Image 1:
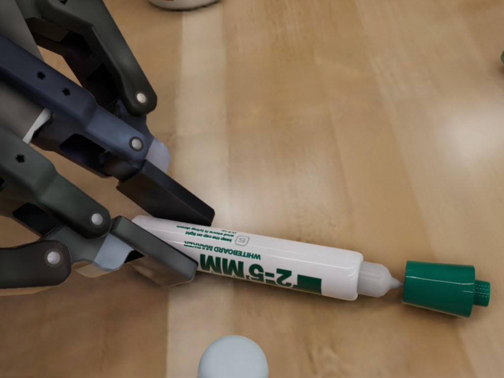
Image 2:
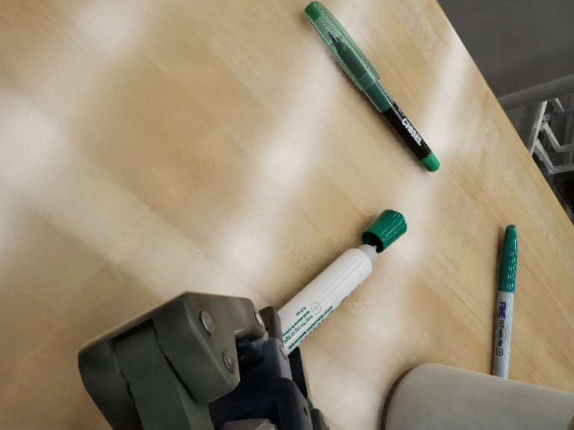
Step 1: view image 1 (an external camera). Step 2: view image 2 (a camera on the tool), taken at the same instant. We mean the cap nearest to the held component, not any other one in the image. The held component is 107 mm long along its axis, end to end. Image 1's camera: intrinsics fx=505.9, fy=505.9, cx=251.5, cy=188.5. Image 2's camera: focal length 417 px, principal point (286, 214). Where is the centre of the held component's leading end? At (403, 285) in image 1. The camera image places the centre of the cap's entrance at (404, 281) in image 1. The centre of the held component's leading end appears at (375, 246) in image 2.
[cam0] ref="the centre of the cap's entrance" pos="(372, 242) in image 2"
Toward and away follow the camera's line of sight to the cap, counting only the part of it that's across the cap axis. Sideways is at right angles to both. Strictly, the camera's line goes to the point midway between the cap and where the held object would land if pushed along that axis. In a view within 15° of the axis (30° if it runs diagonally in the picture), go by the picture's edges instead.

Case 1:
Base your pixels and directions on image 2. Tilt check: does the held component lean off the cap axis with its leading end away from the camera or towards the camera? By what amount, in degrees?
away, 1.1°

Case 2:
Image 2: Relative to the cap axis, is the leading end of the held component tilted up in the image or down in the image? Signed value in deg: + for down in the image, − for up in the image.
0.9

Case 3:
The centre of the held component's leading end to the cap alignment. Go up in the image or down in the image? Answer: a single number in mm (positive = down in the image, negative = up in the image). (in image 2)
-3

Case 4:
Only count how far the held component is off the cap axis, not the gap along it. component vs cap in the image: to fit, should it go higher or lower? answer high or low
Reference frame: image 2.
high
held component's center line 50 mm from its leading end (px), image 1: (266, 260)
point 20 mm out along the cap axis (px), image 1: (347, 272)
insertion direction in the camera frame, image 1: [0.95, 0.11, -0.30]
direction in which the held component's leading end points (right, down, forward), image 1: [0.94, 0.13, -0.31]
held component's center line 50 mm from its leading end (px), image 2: (318, 299)
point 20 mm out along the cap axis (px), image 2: (351, 262)
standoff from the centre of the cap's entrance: 0 mm
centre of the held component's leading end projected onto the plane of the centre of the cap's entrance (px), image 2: (376, 245)
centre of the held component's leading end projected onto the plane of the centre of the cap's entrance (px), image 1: (403, 285)
